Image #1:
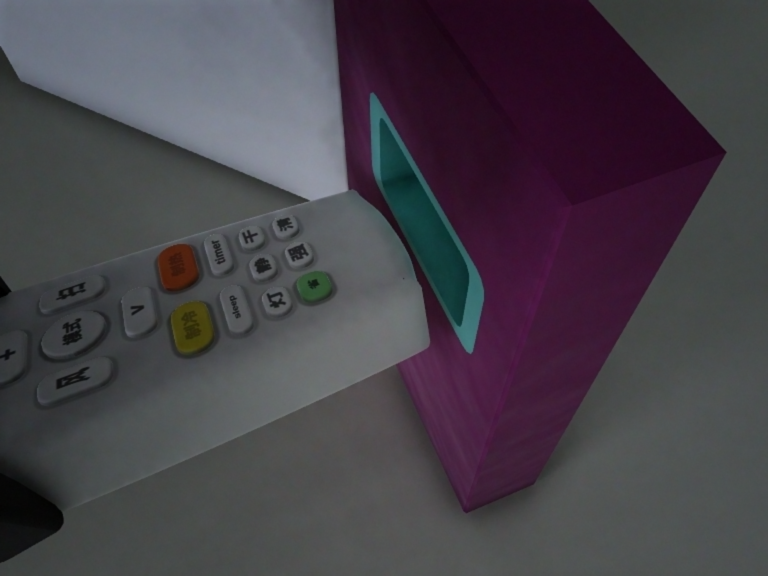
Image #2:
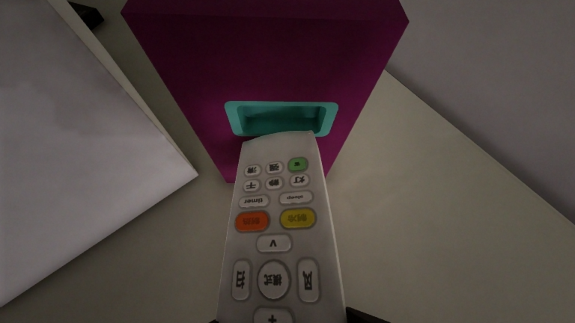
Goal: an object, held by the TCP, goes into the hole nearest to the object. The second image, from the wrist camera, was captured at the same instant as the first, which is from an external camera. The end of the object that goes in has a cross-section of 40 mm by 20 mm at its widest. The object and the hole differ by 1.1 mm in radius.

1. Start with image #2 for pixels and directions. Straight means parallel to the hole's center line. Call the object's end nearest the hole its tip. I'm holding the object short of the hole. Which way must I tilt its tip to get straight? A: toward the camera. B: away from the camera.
B

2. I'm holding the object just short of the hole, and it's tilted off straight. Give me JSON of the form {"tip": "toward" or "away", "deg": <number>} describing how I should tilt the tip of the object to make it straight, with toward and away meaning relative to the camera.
{"tip": "away", "deg": 2}

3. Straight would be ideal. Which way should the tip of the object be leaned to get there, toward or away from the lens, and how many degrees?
Away from the lens, 2°

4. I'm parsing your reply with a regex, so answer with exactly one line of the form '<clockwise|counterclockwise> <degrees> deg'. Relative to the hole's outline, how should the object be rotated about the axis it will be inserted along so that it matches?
clockwise 18 deg

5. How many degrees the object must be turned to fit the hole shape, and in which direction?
18° clockwise

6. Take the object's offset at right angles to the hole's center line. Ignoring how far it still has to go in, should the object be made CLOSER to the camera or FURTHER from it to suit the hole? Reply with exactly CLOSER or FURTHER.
CLOSER

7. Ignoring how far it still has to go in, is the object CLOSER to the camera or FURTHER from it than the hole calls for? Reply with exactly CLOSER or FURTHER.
FURTHER

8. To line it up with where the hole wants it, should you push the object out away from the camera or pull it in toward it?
Pull in
